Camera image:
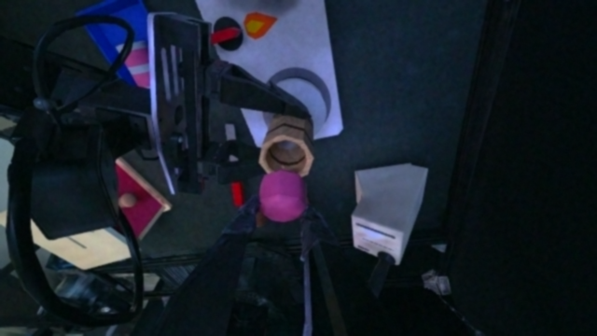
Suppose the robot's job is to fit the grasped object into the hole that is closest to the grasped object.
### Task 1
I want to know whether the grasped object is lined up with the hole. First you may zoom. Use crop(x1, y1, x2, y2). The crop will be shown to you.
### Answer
crop(210, 90, 390, 270)
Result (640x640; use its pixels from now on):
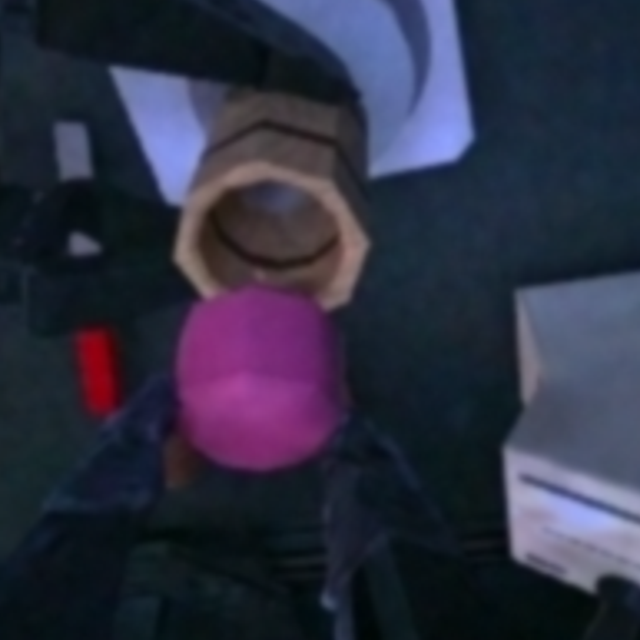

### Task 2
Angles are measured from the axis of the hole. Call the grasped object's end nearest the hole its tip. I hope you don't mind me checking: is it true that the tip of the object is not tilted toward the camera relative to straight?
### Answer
No

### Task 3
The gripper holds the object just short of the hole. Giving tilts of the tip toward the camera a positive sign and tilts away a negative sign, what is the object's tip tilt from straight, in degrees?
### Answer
+15.2°

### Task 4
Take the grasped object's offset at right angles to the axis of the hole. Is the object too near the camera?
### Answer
Yes

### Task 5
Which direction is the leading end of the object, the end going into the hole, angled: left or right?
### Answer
left

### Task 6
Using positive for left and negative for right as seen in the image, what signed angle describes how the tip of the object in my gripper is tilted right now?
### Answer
5.2°

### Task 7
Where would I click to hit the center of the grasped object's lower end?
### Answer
x=263, y=317

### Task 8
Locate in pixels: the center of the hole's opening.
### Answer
x=270, y=250

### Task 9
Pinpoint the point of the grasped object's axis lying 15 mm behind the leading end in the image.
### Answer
x=258, y=389

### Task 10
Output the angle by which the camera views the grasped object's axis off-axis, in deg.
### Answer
54.3°

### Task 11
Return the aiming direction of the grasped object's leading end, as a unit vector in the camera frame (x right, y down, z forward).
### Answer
[0.01, -0.78, 0.63]

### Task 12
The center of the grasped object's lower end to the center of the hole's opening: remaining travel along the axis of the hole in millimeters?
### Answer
36.4 mm

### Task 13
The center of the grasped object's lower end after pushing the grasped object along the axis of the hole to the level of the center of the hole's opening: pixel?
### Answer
x=281, y=214
